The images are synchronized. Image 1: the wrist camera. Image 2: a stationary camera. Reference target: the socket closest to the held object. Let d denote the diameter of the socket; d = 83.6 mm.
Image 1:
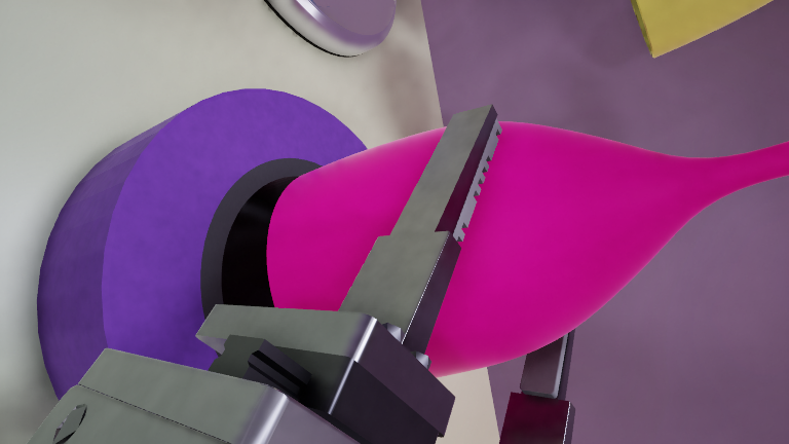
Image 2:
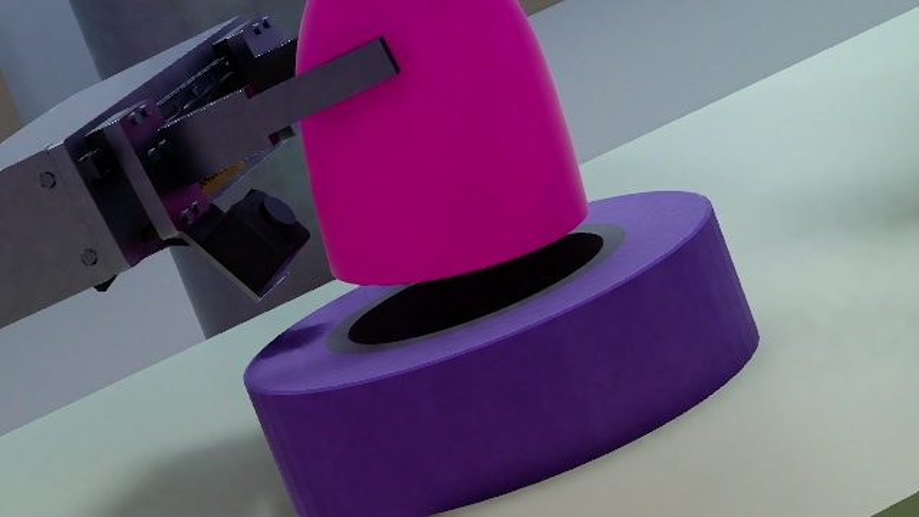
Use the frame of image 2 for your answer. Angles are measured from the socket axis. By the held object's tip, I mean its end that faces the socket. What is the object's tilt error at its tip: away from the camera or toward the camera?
The tip is off by 3° away from the camera.

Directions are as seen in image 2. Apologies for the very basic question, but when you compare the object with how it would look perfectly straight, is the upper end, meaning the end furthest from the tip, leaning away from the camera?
No

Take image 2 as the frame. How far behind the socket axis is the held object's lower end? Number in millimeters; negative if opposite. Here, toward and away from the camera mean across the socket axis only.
-0.9

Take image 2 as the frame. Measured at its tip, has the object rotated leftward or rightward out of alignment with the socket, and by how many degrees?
Leftward, 7°

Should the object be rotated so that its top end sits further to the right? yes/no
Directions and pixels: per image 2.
no

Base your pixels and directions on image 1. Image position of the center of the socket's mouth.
(315, 281)

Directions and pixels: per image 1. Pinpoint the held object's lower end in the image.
(347, 275)

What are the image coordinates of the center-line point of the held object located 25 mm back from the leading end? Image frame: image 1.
(403, 260)

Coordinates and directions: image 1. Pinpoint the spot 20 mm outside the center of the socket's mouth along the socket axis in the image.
(354, 275)

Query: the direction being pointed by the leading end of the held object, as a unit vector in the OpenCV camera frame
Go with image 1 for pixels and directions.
[-0.84, 0.27, 0.47]

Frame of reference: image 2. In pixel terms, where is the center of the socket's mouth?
(475, 287)

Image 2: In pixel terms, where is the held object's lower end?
(460, 240)

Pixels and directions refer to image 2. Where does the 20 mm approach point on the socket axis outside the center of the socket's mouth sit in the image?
(452, 227)

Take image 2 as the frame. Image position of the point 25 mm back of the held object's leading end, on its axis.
(440, 163)

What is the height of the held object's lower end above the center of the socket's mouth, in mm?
15.5

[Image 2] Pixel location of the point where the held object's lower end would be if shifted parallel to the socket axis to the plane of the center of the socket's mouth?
(478, 287)

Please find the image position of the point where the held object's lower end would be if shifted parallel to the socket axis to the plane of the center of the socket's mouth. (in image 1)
(317, 279)

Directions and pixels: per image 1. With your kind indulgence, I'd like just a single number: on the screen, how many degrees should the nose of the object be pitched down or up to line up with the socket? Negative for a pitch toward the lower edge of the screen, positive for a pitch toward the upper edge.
+5°

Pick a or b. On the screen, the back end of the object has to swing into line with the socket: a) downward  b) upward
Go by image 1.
a

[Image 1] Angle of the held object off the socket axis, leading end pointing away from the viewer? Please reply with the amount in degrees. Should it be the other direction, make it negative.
-5

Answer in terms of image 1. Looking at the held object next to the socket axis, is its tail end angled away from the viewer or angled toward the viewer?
Away
